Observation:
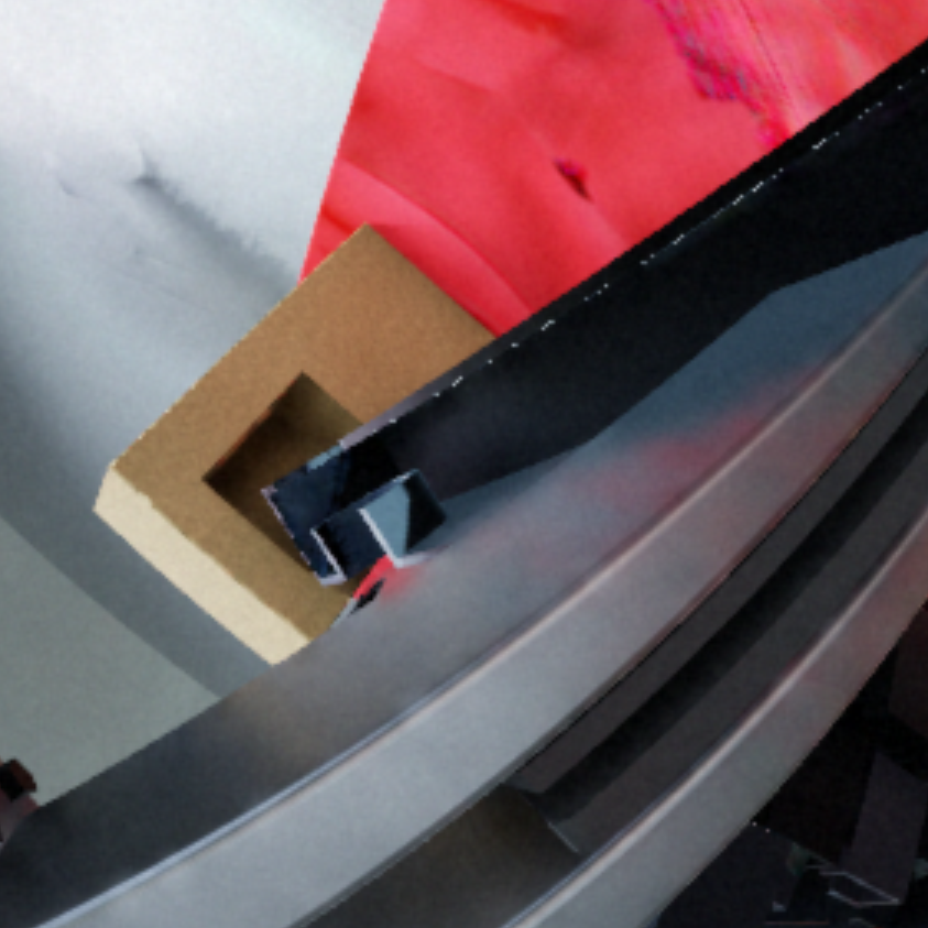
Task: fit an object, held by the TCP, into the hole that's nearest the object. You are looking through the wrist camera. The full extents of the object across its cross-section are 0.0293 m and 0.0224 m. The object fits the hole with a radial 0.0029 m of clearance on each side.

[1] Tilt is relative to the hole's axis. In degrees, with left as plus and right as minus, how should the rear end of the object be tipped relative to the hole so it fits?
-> +2°
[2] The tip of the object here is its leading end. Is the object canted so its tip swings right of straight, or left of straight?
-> Left
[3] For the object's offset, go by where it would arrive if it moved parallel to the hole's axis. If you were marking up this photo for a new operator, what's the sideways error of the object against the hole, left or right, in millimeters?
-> Right, 9.0 mm
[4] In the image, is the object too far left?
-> No
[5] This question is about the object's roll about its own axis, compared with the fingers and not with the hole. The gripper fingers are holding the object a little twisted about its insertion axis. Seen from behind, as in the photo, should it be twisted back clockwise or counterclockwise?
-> Counterclockwise
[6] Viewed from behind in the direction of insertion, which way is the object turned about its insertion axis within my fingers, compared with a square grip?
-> Clockwise
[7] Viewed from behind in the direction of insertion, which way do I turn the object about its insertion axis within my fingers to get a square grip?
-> Anticlockwise
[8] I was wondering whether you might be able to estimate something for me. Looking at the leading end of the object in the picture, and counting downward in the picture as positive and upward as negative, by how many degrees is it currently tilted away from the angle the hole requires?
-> -7°
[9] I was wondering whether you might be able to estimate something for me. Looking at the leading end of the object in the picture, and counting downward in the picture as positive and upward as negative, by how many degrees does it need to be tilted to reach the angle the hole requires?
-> +7°
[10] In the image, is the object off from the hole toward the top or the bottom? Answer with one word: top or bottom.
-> bottom
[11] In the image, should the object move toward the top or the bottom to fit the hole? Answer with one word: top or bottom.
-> top
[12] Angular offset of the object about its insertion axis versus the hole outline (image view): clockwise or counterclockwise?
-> clockwise
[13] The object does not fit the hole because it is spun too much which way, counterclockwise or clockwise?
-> clockwise
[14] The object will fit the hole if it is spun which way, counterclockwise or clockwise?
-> counterclockwise
